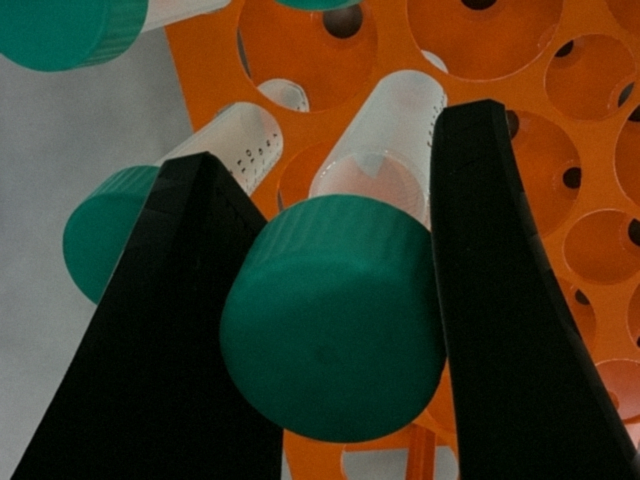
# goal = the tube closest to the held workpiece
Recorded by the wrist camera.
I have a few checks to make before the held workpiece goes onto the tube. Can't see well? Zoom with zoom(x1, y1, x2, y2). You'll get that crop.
zoom(150, 90, 540, 480)
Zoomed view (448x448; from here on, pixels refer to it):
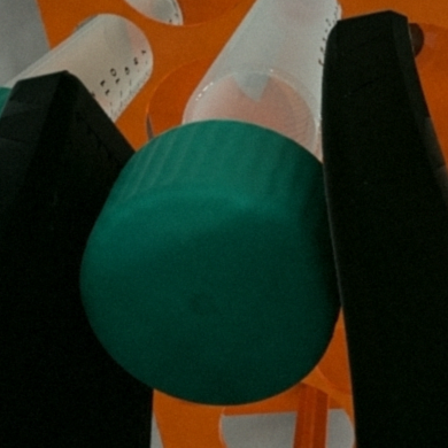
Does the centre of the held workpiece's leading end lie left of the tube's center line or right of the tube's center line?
Right
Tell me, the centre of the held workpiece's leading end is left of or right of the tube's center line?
Right
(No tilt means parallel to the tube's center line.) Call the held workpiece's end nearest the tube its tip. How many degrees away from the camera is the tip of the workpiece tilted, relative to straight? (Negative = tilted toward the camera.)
-3.3°
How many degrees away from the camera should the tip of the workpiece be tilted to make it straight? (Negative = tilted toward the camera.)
3.3°
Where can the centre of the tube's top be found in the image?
(252,134)
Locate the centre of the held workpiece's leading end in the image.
(228,232)
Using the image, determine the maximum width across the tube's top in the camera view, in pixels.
146
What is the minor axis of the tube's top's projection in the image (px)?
135
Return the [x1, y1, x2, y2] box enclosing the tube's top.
[181, 65, 324, 201]
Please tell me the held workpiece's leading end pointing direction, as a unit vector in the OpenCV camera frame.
[0.21, -0.43, 0.88]
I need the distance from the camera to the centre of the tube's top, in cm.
9.4 cm
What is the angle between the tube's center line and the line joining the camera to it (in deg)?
21.0
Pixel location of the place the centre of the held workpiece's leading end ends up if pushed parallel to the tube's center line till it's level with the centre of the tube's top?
(260,137)
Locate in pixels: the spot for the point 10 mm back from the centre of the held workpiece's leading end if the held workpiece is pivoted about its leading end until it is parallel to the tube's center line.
(209,291)
